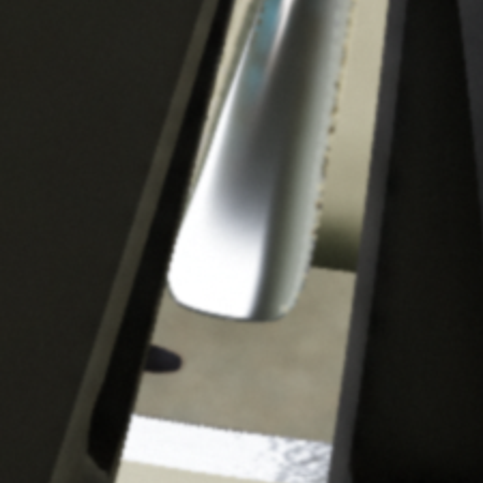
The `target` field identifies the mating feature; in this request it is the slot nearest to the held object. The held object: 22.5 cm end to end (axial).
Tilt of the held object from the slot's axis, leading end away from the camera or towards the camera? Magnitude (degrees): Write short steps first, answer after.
If it were straight, the held object would be seen about 26° from end-on
It's seen about 27° from end-on
Its tail end leans 27 - 26 = 1° away from the camera, so its leading end points towards the camera
=> towards, 1 degree
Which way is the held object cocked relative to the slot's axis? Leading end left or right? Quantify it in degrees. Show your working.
Leading end at (225, 314)
50 mm back along its center line: (274, 112)
If it were straight, that would be at (274, 117)
The difference has a component of 0.1 px right
At about 9.31 px/mm, that's 0.1 / 9.31 = 0.0 mm
Its tail end leans asin(0.0 / 50) = 0° that way
=> 0 degrees
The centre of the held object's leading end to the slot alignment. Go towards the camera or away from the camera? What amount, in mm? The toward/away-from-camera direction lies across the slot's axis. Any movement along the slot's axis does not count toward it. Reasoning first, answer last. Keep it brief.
Leading end at (225, 314), slot at (123, 353)
Gap along the axis ≈ 32.1 mm
Pushed straight in, it lands at (205, 394)
Its miss has a component of 27.7 px towards the camera
Scale that way ≈ 5.36 px/mm
Offset = 27.7 / 5.36 = 5.2 mm
=> away, 5.2 mm
